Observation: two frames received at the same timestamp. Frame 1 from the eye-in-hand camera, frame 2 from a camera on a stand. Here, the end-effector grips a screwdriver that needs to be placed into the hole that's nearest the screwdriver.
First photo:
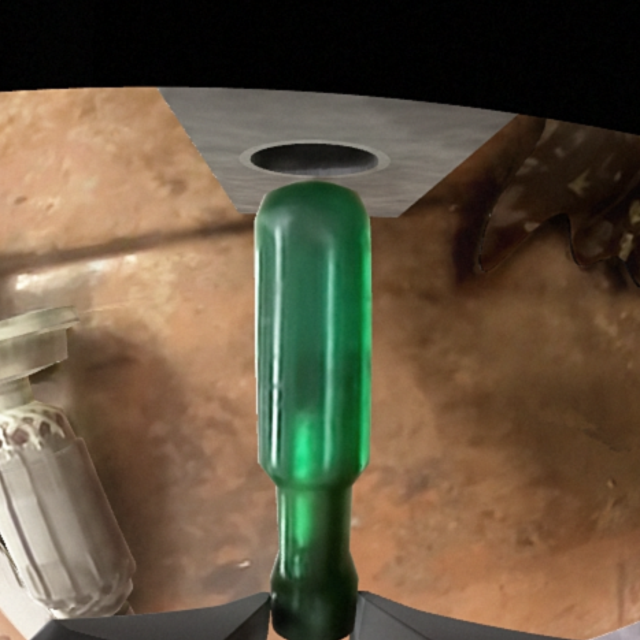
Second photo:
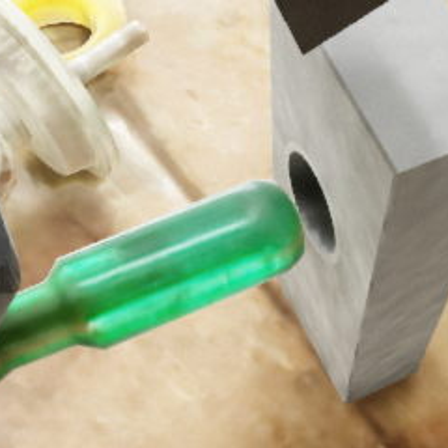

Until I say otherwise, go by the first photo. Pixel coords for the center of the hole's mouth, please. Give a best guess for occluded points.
(314, 161)

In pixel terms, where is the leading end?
(311, 183)

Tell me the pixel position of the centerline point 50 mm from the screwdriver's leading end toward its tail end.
(313, 426)

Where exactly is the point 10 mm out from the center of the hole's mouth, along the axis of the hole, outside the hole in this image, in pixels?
(314, 209)

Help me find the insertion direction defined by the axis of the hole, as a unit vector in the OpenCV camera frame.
[0.03, -1.00, 0.03]

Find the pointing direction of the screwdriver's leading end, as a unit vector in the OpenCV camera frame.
[0.00, -1.00, 0.06]

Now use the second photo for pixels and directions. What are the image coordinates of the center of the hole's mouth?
(311, 205)

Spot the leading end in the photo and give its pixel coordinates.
(296, 215)

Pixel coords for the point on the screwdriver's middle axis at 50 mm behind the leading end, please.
(110, 291)

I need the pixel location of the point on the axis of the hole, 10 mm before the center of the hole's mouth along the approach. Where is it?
(275, 219)

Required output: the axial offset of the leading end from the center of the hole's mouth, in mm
4 mm

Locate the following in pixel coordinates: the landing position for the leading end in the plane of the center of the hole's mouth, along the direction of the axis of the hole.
(310, 210)

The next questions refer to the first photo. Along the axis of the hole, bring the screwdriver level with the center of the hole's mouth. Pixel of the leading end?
(312, 164)

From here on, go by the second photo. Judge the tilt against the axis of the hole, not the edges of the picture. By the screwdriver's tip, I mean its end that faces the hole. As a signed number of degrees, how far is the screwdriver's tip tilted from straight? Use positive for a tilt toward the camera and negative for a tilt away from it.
-2°

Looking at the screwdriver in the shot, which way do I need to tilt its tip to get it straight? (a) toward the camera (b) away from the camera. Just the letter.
a

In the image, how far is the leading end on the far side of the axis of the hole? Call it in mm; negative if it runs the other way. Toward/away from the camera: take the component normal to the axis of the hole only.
+3

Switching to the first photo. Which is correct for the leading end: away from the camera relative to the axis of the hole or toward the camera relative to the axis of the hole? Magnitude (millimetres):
away, 3 mm

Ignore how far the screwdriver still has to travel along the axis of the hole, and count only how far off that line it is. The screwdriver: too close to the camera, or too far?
Too far
